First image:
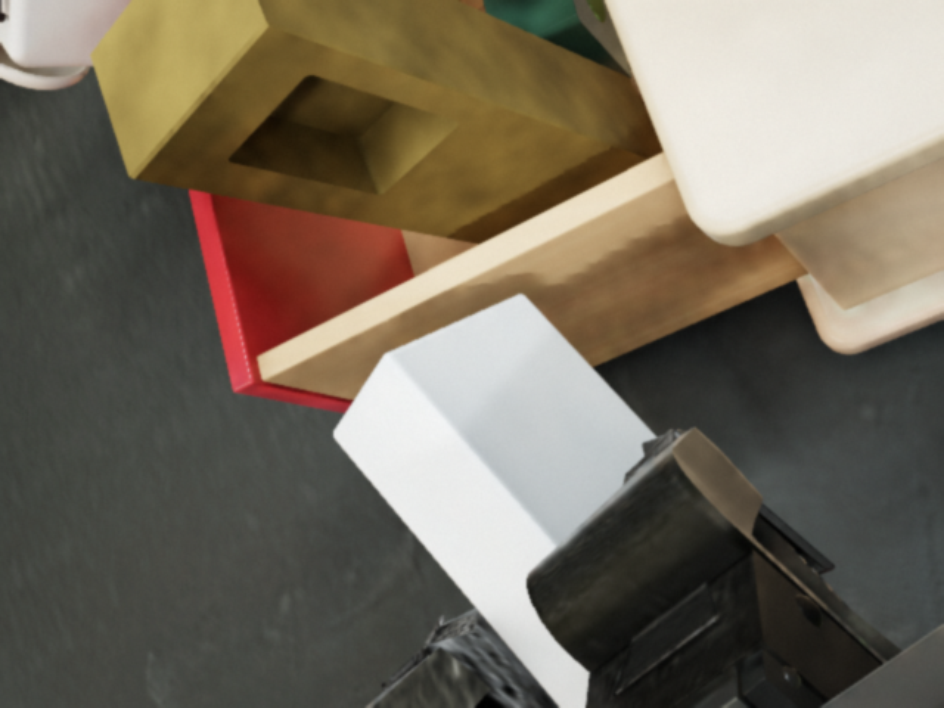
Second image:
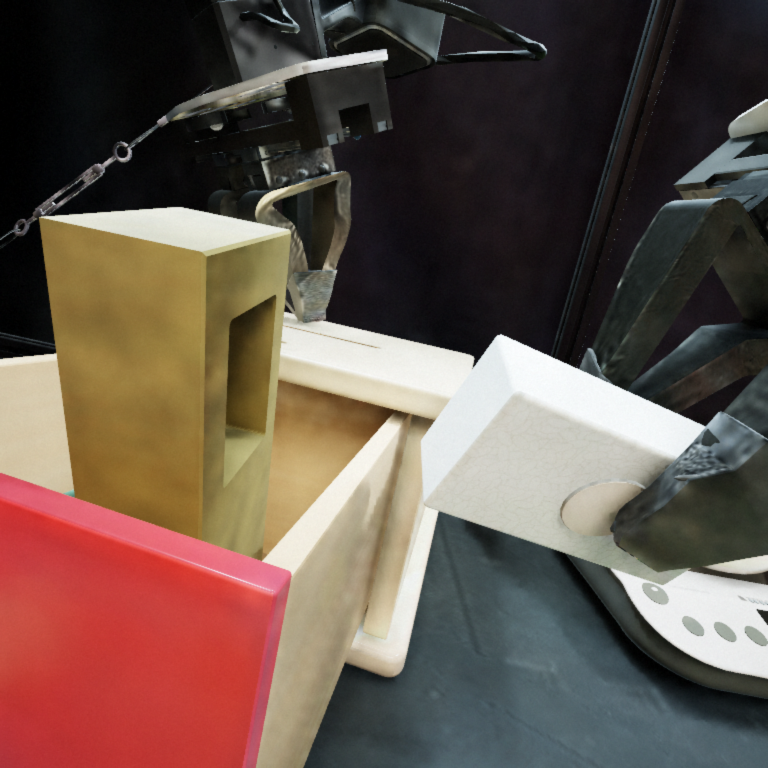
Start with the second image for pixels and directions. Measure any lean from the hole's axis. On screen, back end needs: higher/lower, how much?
Higher, 7°

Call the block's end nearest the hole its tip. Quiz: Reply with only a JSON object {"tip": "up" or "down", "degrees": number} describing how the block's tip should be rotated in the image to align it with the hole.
{"tip": "down", "degrees": 7}

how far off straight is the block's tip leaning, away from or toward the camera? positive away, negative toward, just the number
-18°

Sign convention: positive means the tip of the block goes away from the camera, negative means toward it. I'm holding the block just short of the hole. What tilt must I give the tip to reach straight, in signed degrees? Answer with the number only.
18

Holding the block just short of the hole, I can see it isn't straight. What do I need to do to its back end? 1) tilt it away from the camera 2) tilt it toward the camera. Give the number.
2

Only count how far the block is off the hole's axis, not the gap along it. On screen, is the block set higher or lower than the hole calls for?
higher

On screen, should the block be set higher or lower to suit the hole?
lower

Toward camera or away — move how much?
0.9 mm away from the camera.
